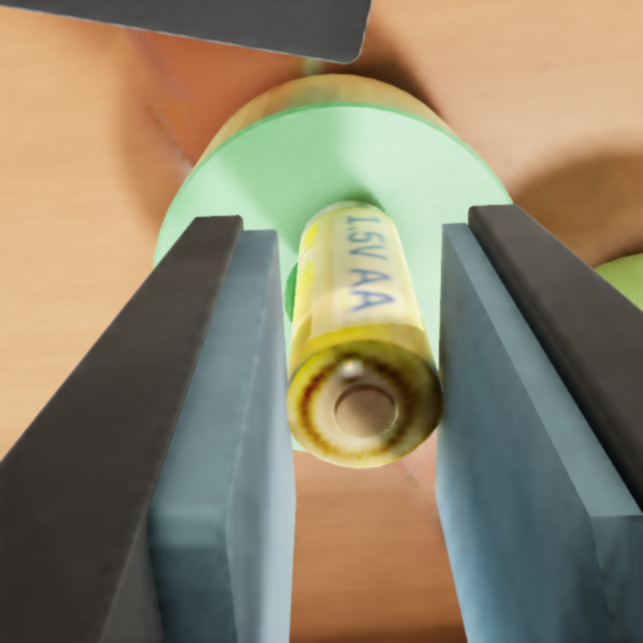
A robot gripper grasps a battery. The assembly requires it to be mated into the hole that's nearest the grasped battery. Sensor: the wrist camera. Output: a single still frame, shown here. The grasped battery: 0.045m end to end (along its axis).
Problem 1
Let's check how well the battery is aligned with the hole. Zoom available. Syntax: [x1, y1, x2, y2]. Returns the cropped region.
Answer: [220, 70, 570, 420]
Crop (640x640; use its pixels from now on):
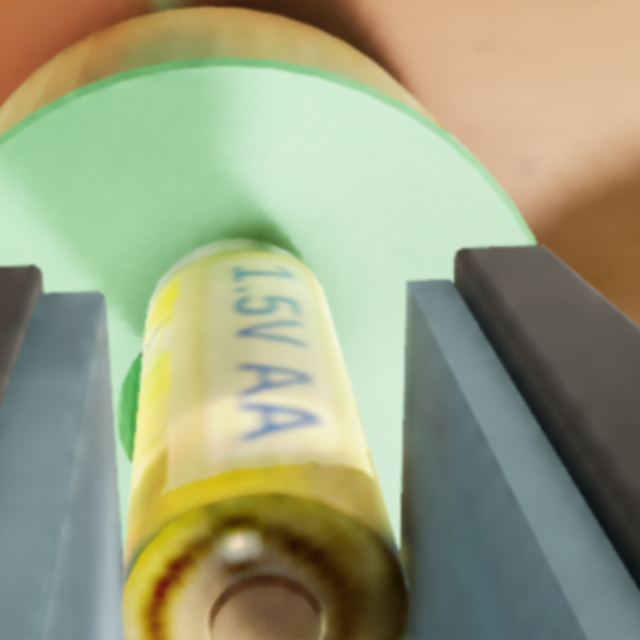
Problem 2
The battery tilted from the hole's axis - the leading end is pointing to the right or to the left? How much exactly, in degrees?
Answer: 1 deg right
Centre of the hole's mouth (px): (222, 415)
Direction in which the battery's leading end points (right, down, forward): [0.00, -0.41, 0.91]
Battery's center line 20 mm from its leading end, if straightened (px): (252, 421)
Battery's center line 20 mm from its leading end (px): (247, 424)
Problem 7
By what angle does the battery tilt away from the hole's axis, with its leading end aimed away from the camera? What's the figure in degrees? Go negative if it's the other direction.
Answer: -1
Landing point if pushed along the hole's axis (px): (236, 319)
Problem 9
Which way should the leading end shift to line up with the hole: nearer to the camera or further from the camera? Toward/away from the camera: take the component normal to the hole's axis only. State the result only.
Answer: Further
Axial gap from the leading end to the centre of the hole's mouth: 1.3 mm
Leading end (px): (237, 324)
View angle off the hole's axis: 22 deg
